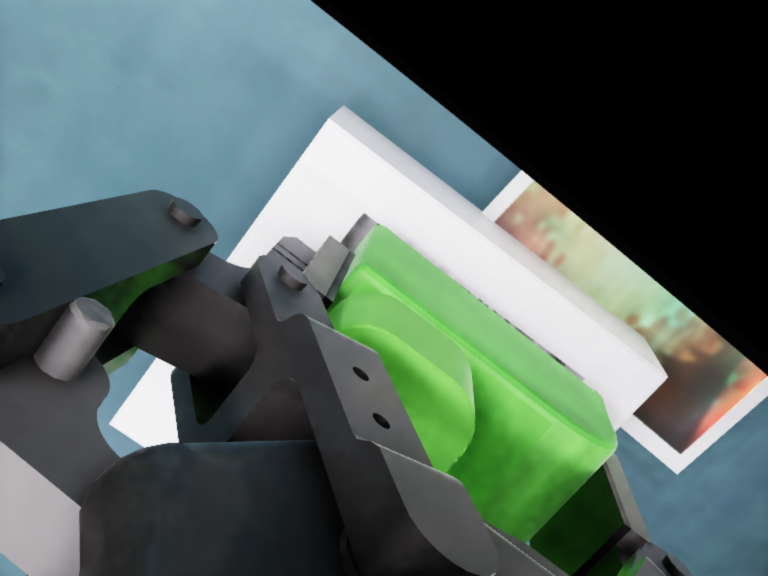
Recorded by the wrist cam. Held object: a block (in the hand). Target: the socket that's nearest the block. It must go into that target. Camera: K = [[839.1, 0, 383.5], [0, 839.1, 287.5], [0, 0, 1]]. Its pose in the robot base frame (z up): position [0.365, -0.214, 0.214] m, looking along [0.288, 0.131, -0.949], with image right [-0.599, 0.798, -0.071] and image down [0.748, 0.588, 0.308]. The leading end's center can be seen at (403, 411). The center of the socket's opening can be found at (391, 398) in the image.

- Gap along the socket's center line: 12.4 mm
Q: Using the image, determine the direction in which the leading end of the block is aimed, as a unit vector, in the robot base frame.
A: [0.04, 0.03, -1.00]
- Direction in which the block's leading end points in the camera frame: [0.07, -0.26, 0.96]
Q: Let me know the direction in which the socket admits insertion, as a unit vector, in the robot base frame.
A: [0.00, 0.00, -1.00]
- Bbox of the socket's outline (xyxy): [207, 212, 586, 560]
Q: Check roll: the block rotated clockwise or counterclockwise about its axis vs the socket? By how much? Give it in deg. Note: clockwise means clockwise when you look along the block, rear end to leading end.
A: 1° clockwise
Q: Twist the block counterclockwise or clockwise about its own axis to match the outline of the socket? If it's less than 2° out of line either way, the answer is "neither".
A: neither
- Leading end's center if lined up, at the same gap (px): (388, 421)
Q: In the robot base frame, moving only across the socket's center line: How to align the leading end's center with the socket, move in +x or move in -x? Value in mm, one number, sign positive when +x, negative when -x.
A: +4.1
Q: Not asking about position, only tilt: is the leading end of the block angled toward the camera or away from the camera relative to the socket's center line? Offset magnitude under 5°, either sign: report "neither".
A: neither
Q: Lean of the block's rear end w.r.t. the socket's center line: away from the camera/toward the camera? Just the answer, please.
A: Toward
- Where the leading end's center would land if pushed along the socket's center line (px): (405, 388)
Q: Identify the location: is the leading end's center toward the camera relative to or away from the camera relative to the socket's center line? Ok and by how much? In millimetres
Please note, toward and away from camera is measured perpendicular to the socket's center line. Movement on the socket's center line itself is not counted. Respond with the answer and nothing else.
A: 3.0 mm toward
